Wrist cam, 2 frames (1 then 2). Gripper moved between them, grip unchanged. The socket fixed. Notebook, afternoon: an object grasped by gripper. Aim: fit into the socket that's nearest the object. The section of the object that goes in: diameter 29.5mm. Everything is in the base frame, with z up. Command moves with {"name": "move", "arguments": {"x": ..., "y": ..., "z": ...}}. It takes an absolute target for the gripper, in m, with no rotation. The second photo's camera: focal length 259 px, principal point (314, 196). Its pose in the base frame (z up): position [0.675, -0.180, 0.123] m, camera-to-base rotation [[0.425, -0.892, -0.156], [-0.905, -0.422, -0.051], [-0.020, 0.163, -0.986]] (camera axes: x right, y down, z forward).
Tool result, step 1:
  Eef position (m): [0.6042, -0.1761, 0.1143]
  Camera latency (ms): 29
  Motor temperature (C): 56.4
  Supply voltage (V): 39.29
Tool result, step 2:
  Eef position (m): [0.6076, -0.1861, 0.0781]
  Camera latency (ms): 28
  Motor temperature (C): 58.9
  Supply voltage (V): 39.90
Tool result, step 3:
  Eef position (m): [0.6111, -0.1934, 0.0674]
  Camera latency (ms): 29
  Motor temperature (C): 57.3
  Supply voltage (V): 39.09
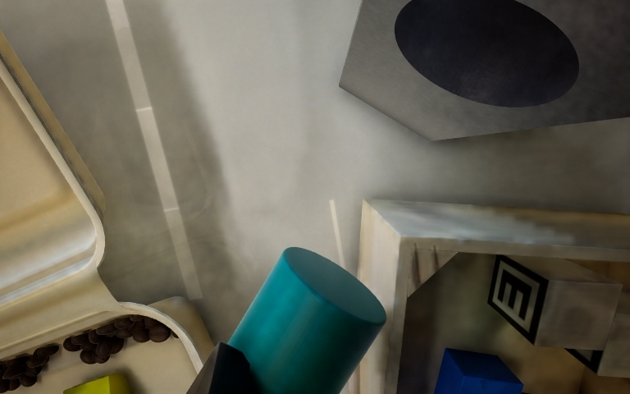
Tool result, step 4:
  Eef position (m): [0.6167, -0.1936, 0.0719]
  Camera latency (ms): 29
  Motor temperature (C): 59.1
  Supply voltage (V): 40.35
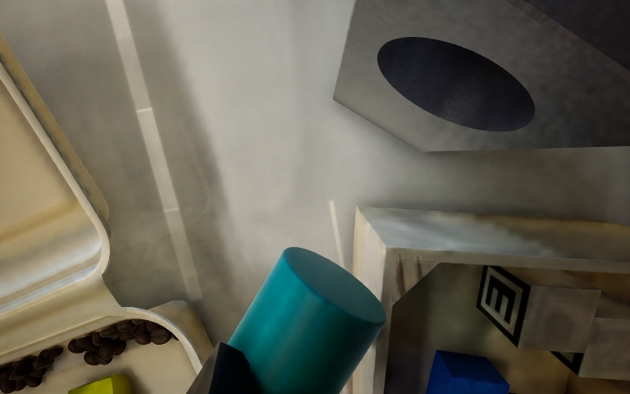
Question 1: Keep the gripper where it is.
{"name": "move", "arguments": {"x": 0.6167, "y": -0.1936, "z": 0.0719}}
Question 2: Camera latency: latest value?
29 ms
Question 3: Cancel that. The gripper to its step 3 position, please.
{"name": "move", "arguments": {"x": 0.6111, "y": -0.1934, "z": 0.0674}}
